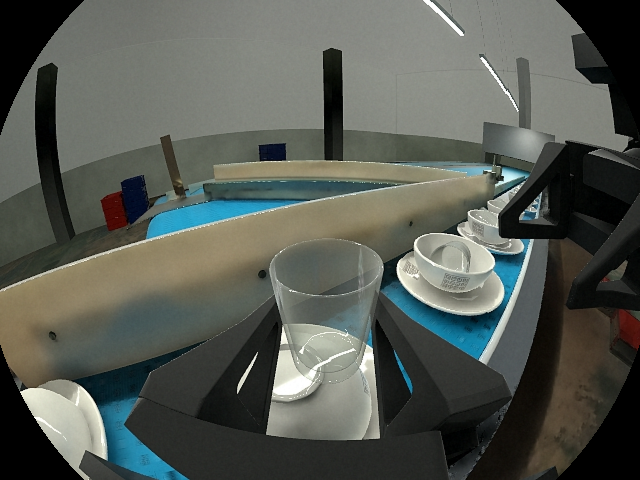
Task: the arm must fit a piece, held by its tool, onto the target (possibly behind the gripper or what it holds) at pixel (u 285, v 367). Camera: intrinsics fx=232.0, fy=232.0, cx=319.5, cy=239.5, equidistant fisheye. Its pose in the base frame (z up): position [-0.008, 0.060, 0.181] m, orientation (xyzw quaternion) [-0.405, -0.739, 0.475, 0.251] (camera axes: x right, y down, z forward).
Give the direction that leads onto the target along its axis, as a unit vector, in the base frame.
[0.00, 0.00, -1.00]
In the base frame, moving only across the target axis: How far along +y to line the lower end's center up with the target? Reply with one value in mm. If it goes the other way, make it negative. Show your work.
Move right ≈ -25.3 mm, along [-0.64, 0.77, 0.00]
Move farther from the camera ≈ -3.4 mm, along [-0.77, -0.64, 0.00]
y: -25.3 × 0.77 + -3.4 × -0.64 = -17.3 mm
=> -17.3
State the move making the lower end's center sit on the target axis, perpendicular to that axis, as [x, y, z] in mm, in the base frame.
[18.8, -17.3, 0.0]
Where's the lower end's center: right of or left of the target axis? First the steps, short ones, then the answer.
Lower end at [327, 357], target at [285, 367]
Gap along the axis ≈ 2.7 mm
Pushed straight on, it lands at [327, 360]
Its miss has a component of 42.6 px right
Scale that way ≈ 1.68 px/mm
Offset = 42.6 / 1.68 = 25.4 mm
=> Right
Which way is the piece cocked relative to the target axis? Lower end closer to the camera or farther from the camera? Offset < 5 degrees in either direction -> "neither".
neither
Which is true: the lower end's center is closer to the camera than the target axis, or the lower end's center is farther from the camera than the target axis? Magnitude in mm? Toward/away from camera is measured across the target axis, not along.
3.4 mm farther
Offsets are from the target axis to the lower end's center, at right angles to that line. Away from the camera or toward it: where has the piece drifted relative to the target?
Away from it
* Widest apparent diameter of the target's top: 77 px
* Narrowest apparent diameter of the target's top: 62 px
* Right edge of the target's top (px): [325, 364]
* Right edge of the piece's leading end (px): [360, 352]
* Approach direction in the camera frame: [0.01, 0.91, 0.42]
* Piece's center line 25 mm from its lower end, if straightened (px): [328, 329]
